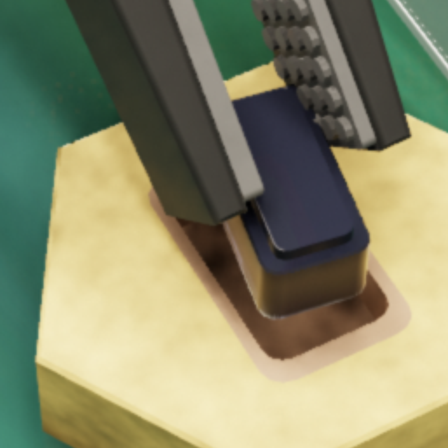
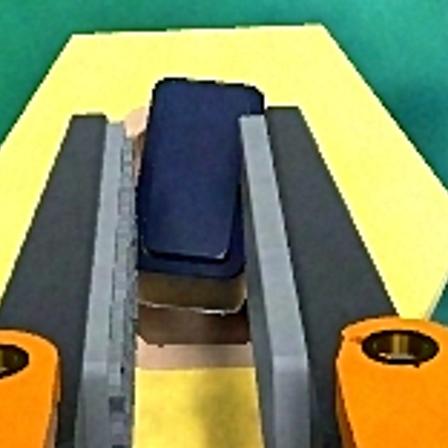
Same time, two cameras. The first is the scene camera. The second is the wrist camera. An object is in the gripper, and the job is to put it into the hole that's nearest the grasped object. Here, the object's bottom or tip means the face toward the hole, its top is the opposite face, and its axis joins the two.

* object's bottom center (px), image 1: (281, 225)
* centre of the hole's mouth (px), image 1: (277, 253)
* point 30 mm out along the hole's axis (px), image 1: (280, 104)
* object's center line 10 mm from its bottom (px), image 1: (284, 181)
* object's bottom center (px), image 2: (199, 213)
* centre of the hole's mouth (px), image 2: (203, 230)
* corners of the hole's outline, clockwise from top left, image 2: (133, 126), (266, 121), (278, 342), (135, 347)
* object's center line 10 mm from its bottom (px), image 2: (197, 177)
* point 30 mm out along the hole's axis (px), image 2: (195, 137)
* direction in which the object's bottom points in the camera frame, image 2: [0.04, 0.52, 0.85]
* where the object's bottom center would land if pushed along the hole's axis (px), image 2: (200, 229)
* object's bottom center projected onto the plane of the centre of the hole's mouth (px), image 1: (280, 253)

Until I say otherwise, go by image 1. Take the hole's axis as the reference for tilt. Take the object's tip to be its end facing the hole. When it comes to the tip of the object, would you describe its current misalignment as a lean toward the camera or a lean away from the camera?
Away

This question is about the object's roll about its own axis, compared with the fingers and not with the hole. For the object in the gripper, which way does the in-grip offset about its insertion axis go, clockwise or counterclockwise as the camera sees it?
clockwise

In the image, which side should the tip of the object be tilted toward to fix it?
Right

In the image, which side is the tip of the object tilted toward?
Left

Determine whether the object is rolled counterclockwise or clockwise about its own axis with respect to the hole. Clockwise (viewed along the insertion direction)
clockwise
